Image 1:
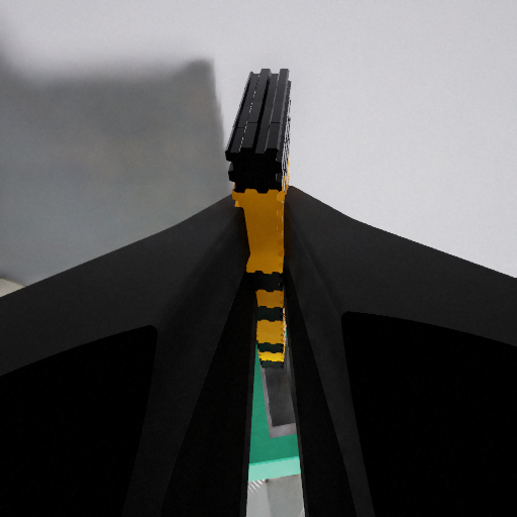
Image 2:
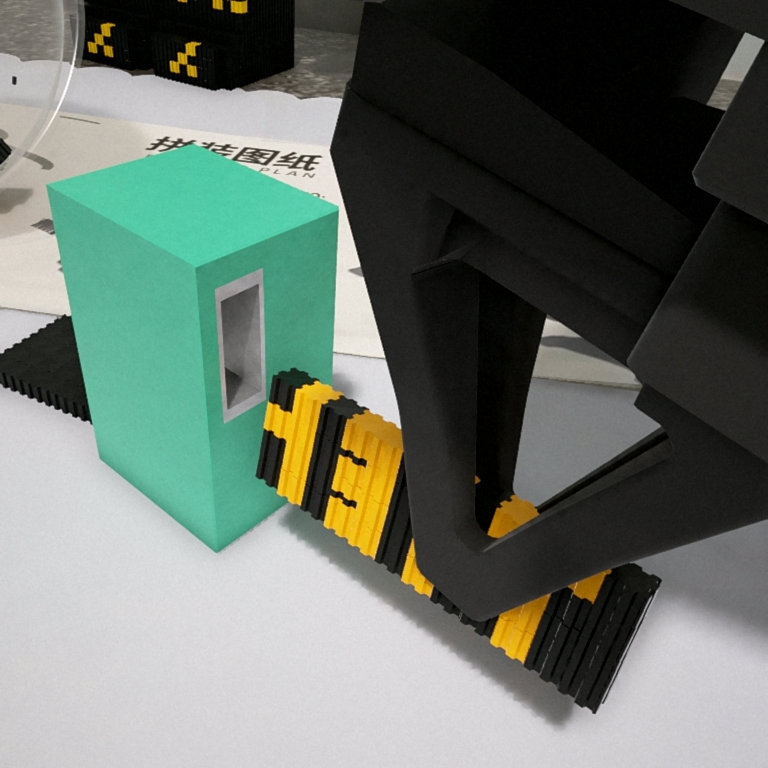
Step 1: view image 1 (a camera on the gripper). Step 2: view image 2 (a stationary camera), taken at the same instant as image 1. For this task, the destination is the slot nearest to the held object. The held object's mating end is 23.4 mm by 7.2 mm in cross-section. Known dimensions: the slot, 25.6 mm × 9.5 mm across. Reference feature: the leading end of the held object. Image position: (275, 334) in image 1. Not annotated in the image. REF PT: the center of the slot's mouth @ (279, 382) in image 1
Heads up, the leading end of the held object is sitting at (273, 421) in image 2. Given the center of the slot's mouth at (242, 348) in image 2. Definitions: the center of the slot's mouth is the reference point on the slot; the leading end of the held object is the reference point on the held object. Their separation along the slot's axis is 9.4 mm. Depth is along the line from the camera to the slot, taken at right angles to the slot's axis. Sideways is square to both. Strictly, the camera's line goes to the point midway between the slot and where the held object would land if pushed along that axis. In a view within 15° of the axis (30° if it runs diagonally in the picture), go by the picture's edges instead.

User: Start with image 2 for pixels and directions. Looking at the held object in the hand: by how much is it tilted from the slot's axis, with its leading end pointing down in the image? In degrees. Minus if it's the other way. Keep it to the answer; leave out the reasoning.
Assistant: 0
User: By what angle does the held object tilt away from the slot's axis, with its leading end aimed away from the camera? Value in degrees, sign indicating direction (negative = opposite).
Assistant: 1
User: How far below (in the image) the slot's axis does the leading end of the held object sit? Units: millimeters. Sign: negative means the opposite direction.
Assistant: 9
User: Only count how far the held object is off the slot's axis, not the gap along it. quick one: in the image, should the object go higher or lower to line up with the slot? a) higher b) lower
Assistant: a
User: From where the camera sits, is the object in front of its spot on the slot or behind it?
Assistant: behind
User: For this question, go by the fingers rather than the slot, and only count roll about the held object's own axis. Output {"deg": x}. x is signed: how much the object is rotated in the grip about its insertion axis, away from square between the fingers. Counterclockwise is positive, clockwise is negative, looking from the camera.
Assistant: {"deg": -6}
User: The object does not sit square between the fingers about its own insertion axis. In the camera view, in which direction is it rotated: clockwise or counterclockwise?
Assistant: Clockwise
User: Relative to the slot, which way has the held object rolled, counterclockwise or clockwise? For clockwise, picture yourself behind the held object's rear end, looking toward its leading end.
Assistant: clockwise
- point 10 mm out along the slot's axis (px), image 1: (279, 371)
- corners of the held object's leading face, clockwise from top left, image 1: (268, 303), (287, 304), (283, 370), (261, 368)
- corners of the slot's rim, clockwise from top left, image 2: (220, 300), (259, 283), (261, 390), (227, 410)
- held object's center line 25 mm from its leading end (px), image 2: (367, 482)
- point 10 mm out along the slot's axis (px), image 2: (278, 370)
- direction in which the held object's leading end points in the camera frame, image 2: [-0.76, -0.42, 0.50]
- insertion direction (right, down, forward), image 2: [-0.76, -0.43, 0.48]
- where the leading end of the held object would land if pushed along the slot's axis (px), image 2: (241, 401)
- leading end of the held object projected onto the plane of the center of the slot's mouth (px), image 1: (276, 346)
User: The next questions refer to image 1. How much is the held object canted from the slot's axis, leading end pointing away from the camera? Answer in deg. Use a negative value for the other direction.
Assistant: 1
